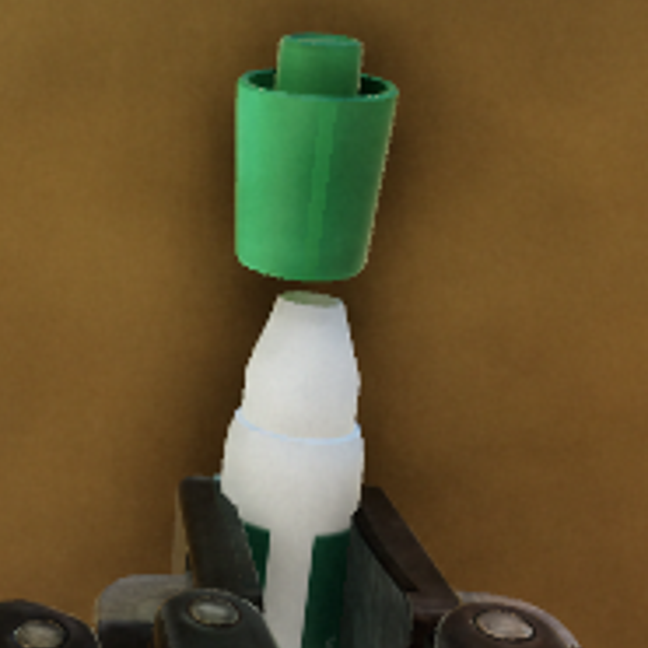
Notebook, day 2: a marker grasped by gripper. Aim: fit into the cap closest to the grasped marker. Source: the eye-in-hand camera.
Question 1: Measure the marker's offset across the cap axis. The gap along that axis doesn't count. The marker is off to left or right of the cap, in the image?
Right
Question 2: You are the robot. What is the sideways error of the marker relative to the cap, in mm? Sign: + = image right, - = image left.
+1.9 mm
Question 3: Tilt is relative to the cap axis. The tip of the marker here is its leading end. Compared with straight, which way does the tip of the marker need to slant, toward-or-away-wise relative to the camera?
Toward the camera
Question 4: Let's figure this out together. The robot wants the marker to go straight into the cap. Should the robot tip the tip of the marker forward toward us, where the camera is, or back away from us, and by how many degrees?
Forward toward us, 8 degrees.
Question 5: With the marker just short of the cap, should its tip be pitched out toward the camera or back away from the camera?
Out toward the camera
